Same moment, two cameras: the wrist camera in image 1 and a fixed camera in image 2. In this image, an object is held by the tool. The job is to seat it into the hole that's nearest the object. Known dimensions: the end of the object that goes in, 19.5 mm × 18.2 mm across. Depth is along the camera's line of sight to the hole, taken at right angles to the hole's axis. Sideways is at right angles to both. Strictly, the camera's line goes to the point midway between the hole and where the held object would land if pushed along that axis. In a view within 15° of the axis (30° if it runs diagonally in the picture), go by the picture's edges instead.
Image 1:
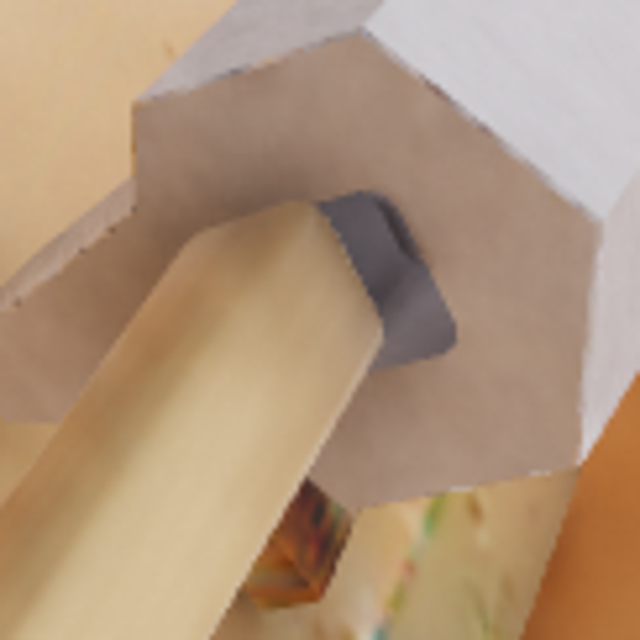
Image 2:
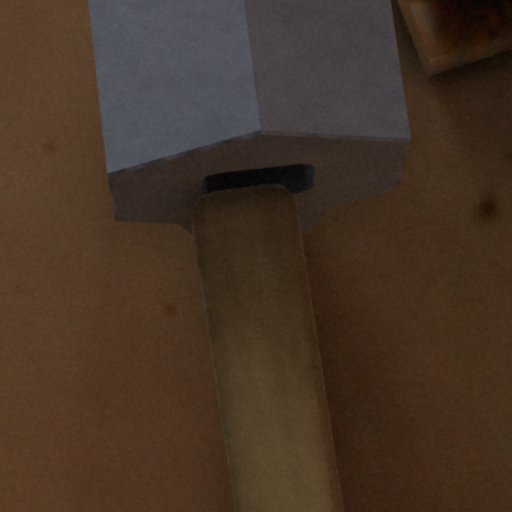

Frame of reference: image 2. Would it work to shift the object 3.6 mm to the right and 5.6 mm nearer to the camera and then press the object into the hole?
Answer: No. Tilt the object's rear end 7° further from the camera, pivoting on its leading end. Then make that move, and push it straight in.
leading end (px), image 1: x=292, y=279
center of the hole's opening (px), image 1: x=354, y=286
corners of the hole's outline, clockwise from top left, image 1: x=241, y=224, x=385, y=183, x=468, y=349, x=324, y=383
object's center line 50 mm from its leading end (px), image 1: x=126, y=539
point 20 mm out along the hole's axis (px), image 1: x=277, y=383
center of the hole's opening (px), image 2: x=258, y=183
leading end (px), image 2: x=241, y=203
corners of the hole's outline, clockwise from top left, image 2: x=202, y=175, x=316, y=161, x=312, y=191, x=203, y=203
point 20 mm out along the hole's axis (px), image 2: x=272, y=288
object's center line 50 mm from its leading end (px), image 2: x=281, y=460
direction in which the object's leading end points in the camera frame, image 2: [-0.14, -0.91, 0.39]
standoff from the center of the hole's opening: 1.8 mm
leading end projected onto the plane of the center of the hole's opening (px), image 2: x=240, y=193
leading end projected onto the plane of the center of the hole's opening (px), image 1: x=298, y=271
